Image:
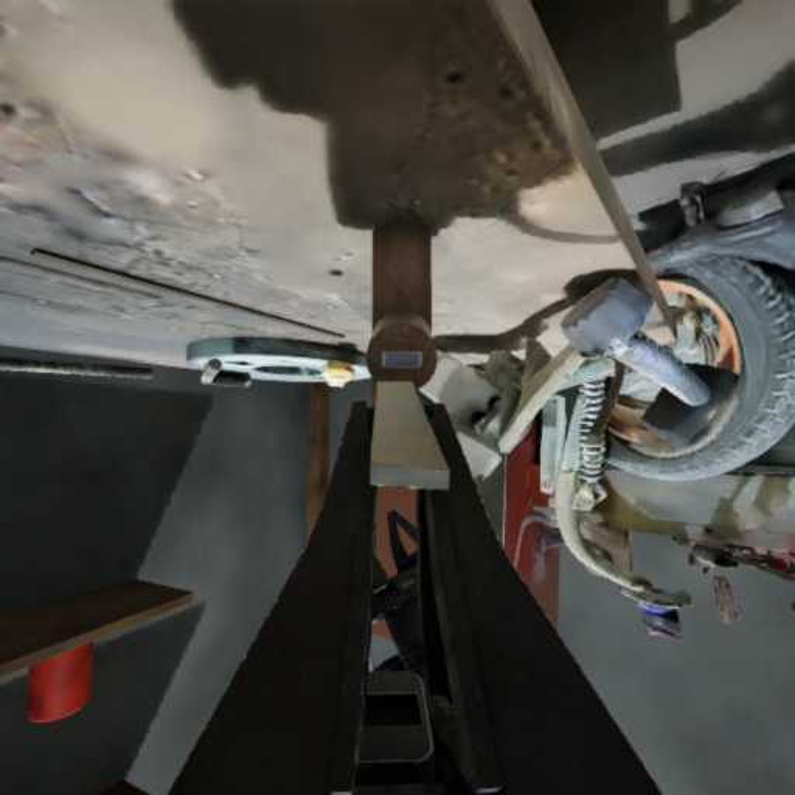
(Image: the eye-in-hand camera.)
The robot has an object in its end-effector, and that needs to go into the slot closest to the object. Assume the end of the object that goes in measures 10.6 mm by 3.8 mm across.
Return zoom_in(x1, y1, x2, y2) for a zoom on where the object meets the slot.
zoom_in(330, 290, 490, 450)
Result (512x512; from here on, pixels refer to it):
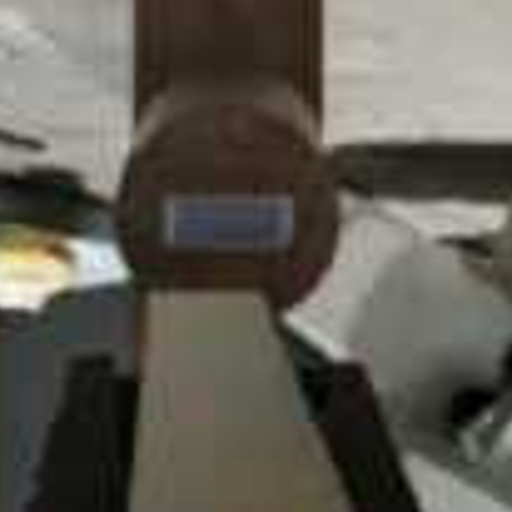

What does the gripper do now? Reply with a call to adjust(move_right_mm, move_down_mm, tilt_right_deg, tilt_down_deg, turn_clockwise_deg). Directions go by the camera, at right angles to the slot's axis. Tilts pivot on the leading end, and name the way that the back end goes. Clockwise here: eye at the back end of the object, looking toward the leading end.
adjust(1.9, -0.2, -3, 2, -1)

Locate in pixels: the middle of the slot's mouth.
(227, 221)

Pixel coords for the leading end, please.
(203, 312)

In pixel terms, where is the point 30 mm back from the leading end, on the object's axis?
(224, 439)

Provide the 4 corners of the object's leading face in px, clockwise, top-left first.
(146, 290), (261, 290), (260, 334), (146, 334)

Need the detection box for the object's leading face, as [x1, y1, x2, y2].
[146, 290, 261, 334]

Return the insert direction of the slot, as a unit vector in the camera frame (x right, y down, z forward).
[0.01, -0.33, 0.95]

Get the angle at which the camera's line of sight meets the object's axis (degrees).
16°

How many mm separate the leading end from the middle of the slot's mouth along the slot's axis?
Unclear when looking along the axis: roughly 17 to 32 mm. A look from the side would settle it.

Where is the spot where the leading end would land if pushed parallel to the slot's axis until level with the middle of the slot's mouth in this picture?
(208, 223)

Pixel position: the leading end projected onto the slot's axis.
(227, 310)
